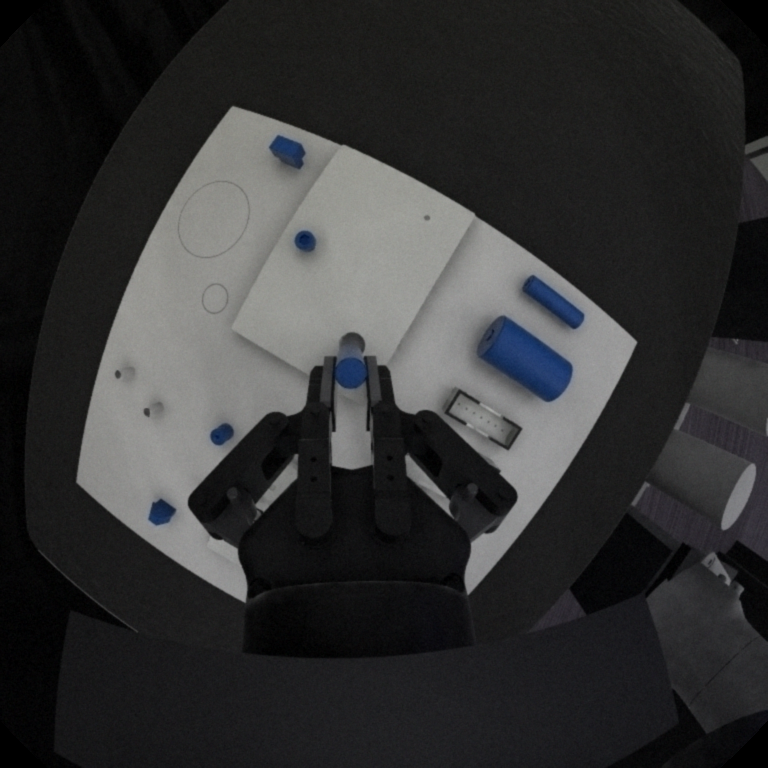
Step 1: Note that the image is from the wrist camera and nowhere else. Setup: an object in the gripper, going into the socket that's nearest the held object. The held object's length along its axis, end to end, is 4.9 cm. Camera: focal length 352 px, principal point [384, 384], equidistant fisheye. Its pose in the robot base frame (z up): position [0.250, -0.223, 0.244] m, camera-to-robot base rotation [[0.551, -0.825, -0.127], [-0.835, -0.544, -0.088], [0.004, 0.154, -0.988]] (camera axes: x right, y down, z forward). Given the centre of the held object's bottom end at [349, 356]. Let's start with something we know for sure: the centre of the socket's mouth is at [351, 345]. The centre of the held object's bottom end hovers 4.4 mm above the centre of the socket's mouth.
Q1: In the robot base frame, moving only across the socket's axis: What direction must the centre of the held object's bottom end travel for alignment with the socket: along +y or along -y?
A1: +y
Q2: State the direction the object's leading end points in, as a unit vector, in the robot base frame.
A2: [0.02, 0.14, -0.99]
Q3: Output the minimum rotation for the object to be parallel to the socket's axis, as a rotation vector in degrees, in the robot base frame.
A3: [-8, 1, 0]
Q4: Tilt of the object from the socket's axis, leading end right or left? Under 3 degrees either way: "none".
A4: Left
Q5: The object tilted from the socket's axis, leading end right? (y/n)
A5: No
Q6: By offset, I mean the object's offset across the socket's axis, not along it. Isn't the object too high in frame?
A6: No
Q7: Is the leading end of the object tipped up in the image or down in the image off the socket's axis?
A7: Up
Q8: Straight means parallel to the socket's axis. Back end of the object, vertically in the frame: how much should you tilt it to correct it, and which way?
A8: 5.6°, up
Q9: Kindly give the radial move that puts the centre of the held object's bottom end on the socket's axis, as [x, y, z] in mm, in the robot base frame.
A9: [6.1, 2.9, 0.0]
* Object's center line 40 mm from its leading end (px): [350, 369]
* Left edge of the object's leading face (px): [337, 356]
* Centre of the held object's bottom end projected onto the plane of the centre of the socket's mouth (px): [350, 355]
